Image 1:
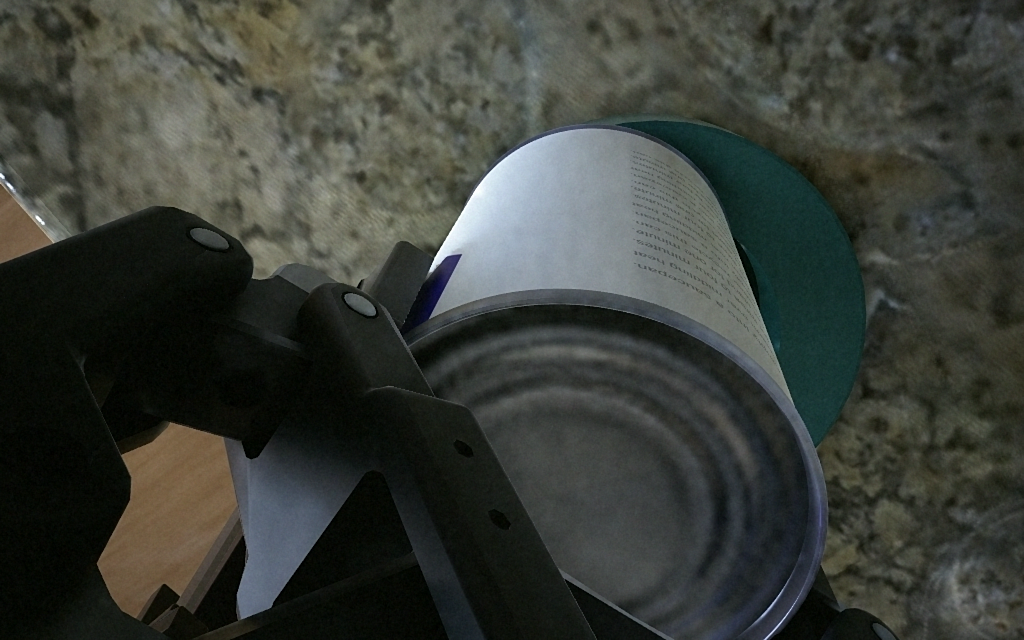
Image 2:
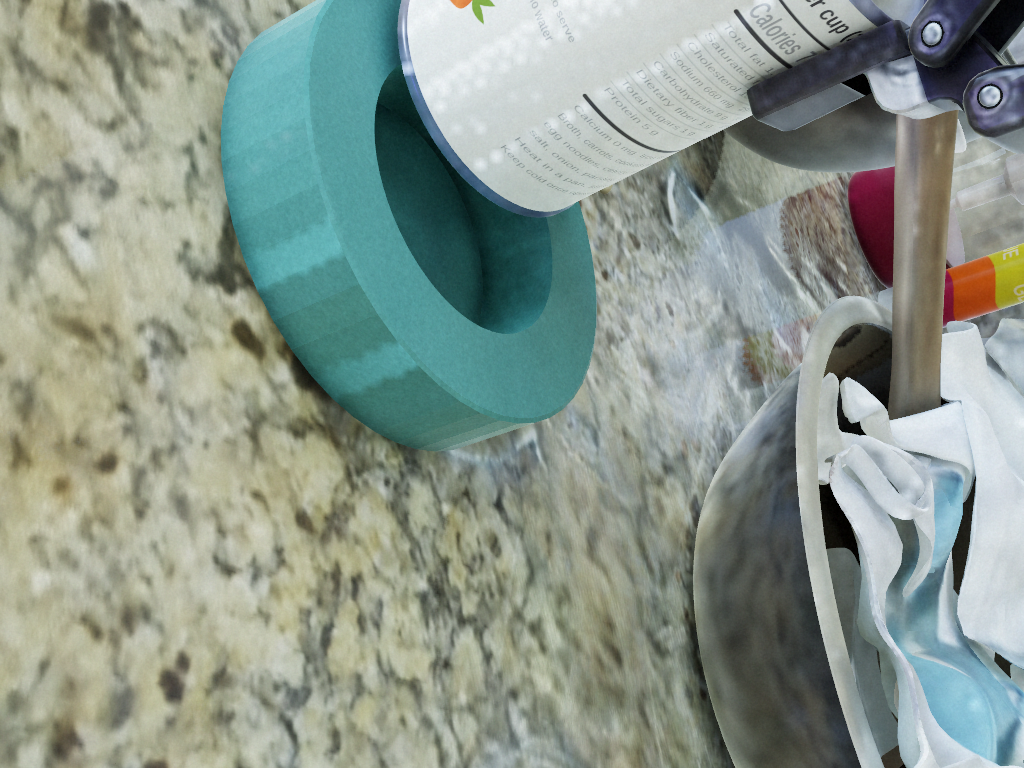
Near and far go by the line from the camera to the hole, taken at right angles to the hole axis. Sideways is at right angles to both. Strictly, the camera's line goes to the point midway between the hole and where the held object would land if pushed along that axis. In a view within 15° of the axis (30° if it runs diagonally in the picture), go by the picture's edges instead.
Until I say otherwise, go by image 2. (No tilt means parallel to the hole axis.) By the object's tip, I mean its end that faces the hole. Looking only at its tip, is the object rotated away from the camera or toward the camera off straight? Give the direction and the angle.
Away from the camera, 7°
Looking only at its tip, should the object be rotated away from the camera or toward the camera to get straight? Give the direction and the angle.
Toward the camera, 7°
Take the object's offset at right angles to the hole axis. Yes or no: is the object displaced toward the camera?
No
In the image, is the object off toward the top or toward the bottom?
Top
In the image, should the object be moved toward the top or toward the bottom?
Bottom
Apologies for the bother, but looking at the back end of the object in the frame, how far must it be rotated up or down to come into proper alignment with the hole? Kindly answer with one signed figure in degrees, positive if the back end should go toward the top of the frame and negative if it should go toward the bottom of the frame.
-3°
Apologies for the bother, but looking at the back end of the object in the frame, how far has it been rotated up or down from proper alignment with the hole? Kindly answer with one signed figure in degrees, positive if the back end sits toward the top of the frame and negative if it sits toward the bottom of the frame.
+3°
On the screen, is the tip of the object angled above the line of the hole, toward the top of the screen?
No
